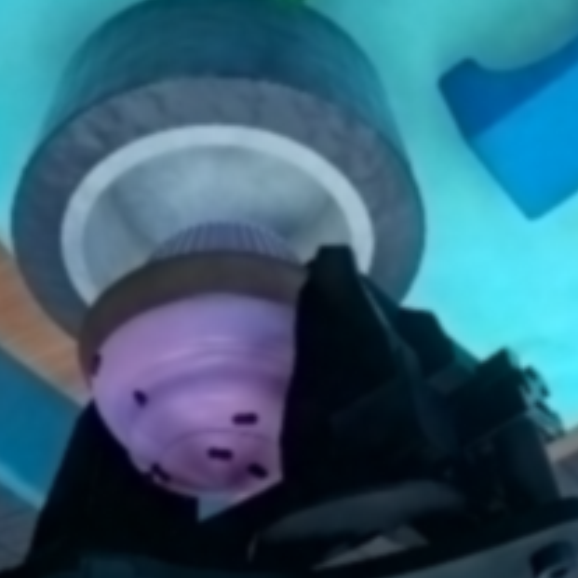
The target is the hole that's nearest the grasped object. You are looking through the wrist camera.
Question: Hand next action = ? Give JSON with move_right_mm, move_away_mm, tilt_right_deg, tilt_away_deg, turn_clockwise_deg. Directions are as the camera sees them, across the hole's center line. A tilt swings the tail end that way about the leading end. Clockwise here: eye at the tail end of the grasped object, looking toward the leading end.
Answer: {"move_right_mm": -1.3, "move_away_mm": -3.9, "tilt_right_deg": 0, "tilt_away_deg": 1, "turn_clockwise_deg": 0}
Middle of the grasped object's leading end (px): (223, 276)
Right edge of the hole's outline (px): (352, 257)
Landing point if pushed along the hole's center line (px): (223, 271)
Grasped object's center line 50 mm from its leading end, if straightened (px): (221, 489)
